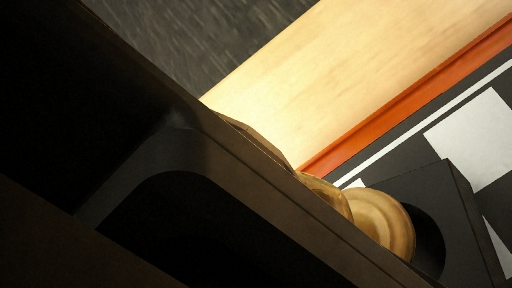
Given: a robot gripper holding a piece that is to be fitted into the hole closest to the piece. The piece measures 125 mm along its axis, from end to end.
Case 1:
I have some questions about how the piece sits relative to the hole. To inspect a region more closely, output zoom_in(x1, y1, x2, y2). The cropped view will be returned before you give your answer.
zoom_in(310, 88, 510, 288)
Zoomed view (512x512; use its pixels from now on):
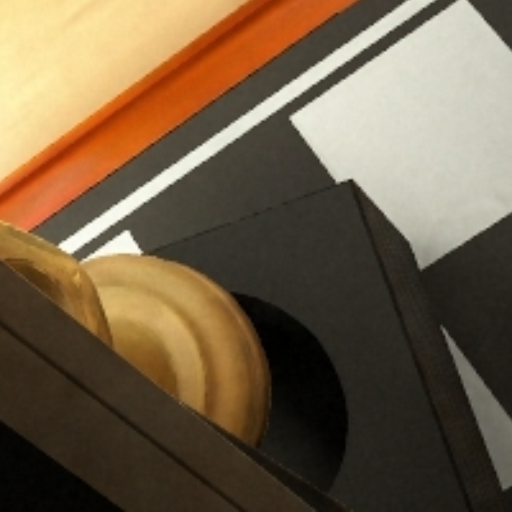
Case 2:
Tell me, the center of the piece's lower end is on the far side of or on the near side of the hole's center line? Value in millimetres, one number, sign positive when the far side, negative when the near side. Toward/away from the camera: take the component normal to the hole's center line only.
0
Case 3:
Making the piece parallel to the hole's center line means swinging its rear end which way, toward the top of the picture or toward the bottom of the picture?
up
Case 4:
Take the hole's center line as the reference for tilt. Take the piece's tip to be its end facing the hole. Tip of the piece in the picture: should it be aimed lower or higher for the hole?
lower
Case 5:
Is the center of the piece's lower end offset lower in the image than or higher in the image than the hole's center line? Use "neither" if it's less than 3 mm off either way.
neither
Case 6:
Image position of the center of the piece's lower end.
(142, 389)
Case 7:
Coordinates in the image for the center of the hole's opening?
(214, 418)
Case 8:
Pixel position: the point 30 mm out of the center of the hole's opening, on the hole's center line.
(148, 392)
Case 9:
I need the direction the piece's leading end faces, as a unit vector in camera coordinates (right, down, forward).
[0.53, 0.21, 0.82]
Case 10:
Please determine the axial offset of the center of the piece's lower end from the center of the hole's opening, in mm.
33 mm
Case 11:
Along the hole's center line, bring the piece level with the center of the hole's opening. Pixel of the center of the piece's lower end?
(215, 417)
